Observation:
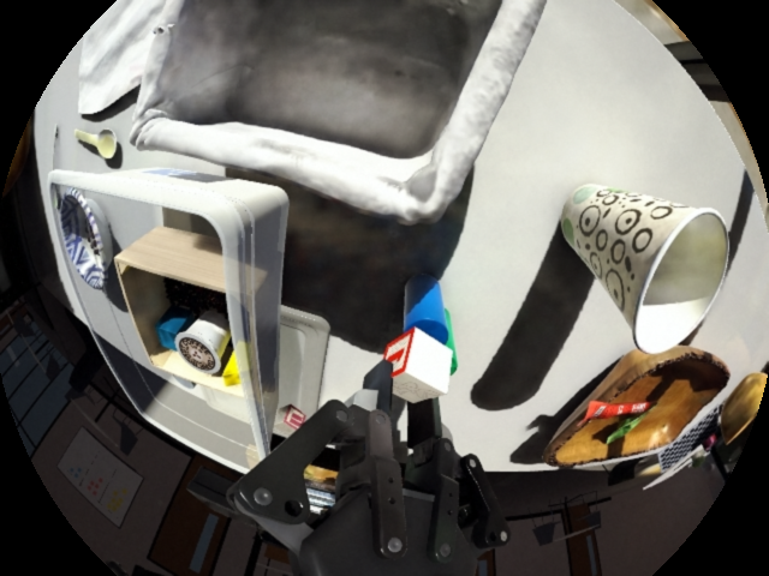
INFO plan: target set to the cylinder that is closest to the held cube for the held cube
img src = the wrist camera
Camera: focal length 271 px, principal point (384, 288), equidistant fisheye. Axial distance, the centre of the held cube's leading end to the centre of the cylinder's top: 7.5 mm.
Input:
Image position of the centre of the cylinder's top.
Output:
(426, 337)

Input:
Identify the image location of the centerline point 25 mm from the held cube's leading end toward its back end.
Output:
(411, 382)

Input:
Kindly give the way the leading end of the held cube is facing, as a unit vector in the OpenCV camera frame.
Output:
[0.25, -0.67, 0.70]

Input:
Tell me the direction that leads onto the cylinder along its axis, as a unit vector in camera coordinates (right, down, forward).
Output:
[0.10, -0.50, 0.86]

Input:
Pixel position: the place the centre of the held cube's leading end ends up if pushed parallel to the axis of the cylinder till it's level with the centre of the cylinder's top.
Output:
(419, 339)

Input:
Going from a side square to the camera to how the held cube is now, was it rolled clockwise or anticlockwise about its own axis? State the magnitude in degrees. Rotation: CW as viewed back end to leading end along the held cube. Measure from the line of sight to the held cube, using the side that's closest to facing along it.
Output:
clockwise, 33 degrees

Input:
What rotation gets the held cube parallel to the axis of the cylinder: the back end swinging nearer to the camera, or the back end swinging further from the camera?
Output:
nearer

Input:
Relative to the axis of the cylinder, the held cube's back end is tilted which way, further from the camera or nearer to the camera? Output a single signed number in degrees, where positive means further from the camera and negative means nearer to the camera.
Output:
12

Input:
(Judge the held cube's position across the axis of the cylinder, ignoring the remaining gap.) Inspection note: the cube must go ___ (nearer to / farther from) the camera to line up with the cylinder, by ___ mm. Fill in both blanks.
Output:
Nearer to, 1.9 mm

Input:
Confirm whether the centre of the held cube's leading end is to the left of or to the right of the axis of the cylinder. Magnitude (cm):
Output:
left, 0.45 cm

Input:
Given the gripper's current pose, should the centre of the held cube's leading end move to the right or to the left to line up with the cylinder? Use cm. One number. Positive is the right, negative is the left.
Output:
0.45

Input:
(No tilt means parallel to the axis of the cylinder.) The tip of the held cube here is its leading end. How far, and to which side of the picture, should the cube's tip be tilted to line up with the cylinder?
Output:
10° to the left

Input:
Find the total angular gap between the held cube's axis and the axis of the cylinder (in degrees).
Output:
16 degrees
